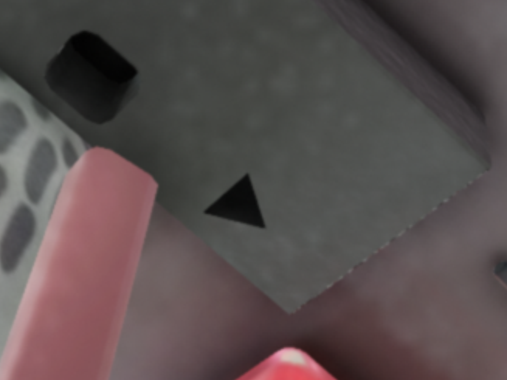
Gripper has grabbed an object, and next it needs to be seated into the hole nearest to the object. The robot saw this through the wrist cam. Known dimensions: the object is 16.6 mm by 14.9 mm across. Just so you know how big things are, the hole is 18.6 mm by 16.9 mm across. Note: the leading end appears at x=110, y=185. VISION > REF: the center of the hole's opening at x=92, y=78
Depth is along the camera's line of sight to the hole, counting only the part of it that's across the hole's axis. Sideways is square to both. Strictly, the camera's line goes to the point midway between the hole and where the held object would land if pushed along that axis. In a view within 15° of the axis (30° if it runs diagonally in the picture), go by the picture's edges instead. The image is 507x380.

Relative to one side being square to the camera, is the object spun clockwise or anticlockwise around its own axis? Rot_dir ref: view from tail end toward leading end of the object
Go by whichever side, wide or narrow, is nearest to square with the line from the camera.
Clockwise
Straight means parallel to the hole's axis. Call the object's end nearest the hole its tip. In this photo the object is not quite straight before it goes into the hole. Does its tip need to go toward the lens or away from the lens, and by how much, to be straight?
Away from the lens, 8.8°
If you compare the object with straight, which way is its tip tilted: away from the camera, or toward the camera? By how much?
Toward the camera, 8.8 degrees
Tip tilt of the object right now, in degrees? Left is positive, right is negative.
+5.4°
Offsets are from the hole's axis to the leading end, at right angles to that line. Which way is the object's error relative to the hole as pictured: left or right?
Right
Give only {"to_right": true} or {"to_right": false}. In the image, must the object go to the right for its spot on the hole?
{"to_right": false}
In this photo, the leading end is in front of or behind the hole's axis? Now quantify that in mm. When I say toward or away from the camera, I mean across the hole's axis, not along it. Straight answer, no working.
5.0 mm behind
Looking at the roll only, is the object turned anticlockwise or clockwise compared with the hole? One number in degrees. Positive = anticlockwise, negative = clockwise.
4.8
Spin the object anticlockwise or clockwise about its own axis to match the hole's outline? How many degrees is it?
4.8° clockwise
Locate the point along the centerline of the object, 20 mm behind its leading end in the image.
x=89, y=253
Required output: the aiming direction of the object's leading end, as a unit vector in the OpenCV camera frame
[0.24, -0.70, 0.67]
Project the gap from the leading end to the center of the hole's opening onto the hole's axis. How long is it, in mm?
27.0 mm
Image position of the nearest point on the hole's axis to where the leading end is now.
x=60, y=134
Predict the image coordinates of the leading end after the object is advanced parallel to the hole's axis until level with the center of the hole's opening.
x=137, y=125
